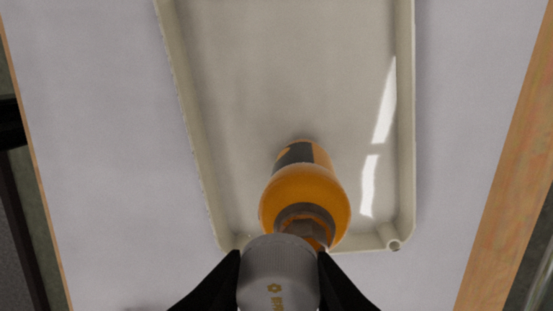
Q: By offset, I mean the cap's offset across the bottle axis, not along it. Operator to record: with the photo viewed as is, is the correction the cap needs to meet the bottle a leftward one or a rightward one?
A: Rightward

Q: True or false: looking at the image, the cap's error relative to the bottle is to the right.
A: False

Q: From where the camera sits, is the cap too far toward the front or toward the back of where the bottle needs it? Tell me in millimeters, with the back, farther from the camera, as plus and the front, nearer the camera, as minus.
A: -16.5 mm

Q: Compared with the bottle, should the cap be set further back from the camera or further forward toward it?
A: Further back

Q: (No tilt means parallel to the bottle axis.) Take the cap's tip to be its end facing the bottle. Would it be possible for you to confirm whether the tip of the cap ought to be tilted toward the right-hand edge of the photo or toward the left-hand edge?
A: It ought to be tilted toward the right-hand edge.

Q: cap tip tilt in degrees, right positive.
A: -3

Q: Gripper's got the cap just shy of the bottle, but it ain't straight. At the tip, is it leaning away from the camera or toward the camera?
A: Toward
